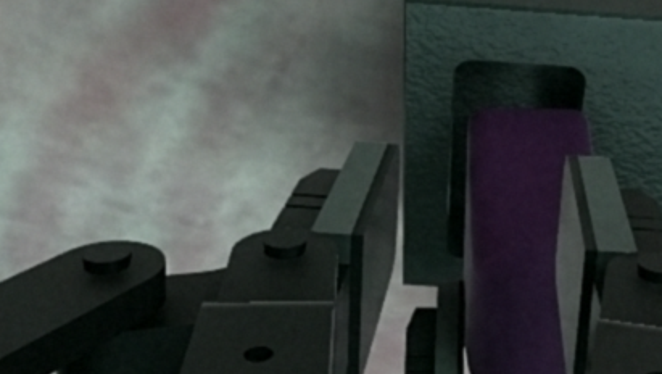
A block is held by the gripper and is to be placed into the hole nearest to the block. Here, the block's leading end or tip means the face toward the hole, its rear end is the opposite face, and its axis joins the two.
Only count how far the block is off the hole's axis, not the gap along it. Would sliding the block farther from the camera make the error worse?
Yes
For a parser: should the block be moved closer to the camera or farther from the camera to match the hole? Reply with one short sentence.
It should be moved closer to the camera.
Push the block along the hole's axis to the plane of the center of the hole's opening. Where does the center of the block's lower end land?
[522, 184]
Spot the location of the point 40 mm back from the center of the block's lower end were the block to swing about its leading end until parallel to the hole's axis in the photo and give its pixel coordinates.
[518, 343]
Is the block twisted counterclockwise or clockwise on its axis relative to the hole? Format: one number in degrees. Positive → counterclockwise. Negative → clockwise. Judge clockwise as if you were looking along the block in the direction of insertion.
1
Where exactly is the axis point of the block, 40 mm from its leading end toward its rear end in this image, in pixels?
[530, 343]
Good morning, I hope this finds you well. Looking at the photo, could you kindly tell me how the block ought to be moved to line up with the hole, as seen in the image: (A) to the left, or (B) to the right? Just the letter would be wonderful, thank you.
A
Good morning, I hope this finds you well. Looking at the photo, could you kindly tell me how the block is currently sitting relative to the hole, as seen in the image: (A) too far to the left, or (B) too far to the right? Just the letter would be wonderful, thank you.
B
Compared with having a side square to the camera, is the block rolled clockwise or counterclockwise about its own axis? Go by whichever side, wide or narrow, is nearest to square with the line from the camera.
clockwise
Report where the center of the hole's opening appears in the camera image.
[510, 170]
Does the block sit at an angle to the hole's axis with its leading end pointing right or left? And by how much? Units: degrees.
left, 4 deg
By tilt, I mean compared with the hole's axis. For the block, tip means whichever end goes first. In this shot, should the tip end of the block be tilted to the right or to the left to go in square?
It should be tilted to the right.
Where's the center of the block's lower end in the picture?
[521, 208]
